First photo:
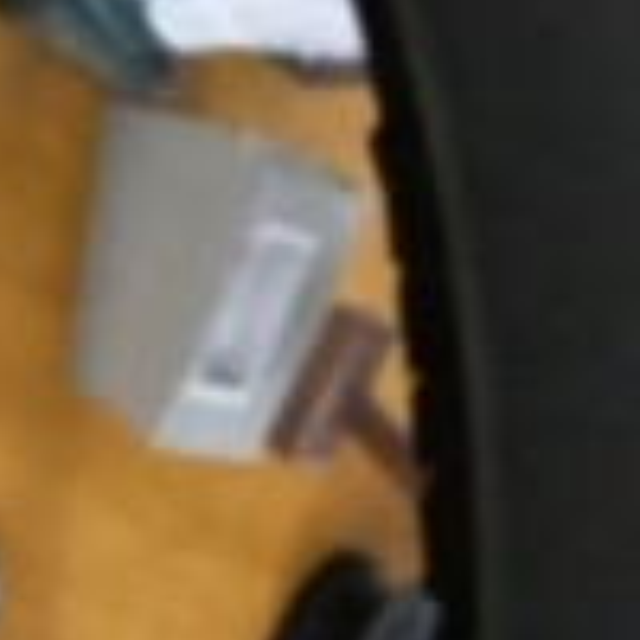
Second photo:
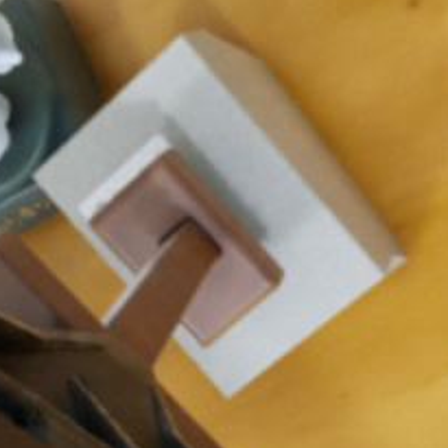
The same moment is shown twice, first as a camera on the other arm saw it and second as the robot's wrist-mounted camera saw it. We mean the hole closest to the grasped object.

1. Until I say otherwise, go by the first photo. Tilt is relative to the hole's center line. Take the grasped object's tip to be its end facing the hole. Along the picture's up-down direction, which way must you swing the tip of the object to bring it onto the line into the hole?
Downward
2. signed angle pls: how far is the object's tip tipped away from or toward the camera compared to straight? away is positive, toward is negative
-4.4°
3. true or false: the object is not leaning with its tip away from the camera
true
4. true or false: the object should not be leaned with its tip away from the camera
false
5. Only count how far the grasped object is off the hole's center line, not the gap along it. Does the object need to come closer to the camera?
Yes.
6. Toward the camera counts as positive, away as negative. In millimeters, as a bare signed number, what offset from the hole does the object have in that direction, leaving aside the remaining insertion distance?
-13.6
